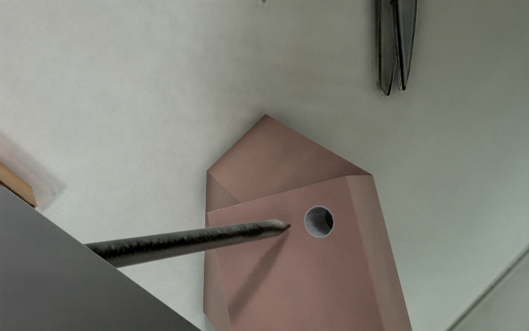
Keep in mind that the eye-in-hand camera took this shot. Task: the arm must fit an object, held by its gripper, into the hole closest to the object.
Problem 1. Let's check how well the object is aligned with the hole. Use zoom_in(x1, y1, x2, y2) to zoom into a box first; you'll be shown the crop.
zoom_in(210, 140, 360, 290)
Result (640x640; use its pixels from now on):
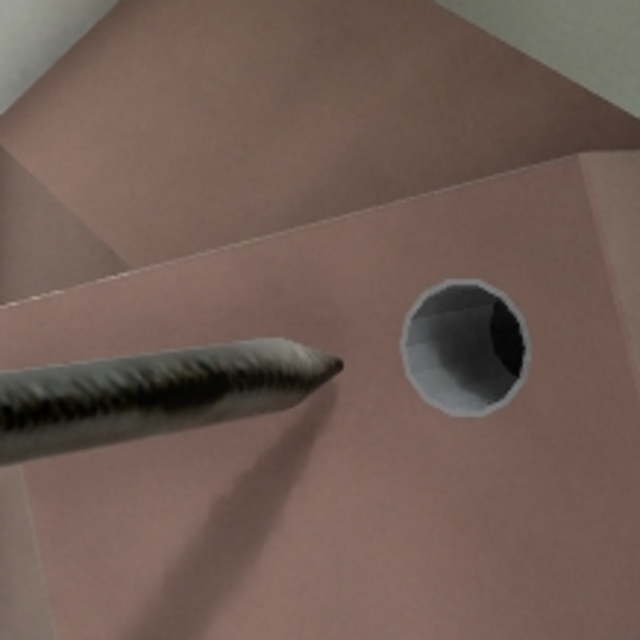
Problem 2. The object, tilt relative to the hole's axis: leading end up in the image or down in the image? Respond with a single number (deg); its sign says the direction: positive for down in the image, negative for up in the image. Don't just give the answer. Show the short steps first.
Leading end at (337, 364)
30 mm back along its center line: (84, 406)
If it were straight, that would be at (86, 419)
The difference has a component of 12.9 px up in the image
At about 19.46 px/mm, that's 12.9 / 19.46 = 0.7 mm
Its back end leans asin(0.7 / 30) = 1° that way, so its leading end points down in the image
=> +1
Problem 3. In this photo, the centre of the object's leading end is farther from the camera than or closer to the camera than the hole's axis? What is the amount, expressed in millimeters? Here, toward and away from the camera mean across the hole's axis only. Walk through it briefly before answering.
Leading end at (337, 364), hole at (464, 347)
Gap along the axis ≈ 2.0 mm
Pushed straight in, it lands at (350, 361)
Its miss has a component of 114.1 px farther from the camera
Scale that way ≈ 14.19 px/mm
Offset = 114.1 / 14.19 = 8.0 mm
=> 8.0 mm farther
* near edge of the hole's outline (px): (523, 334)
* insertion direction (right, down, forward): [0.48, 0.01, 0.88]
